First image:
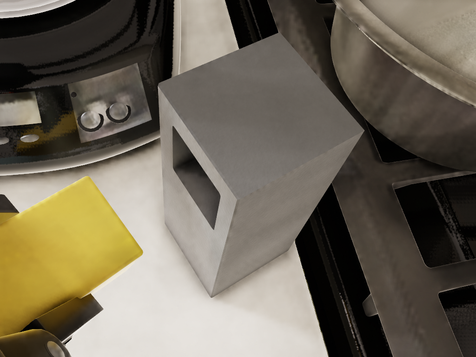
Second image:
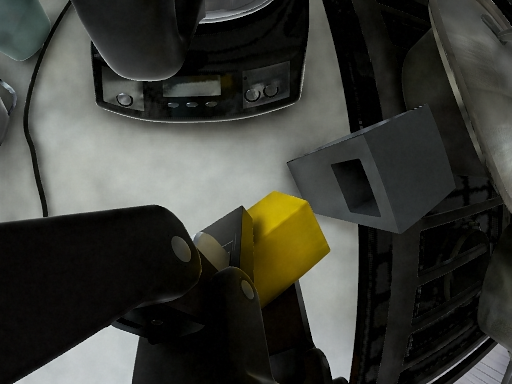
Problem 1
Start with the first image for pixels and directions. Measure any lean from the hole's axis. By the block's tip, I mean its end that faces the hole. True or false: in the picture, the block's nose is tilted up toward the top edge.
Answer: True

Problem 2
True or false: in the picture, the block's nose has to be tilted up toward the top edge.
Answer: False

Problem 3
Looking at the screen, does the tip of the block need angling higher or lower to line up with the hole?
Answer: Lower

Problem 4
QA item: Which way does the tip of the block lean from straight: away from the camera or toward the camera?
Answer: The tip leans 10° away from the camera.

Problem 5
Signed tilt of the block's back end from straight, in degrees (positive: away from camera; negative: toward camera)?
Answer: -10°

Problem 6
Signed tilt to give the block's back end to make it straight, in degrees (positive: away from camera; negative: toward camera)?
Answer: +10°
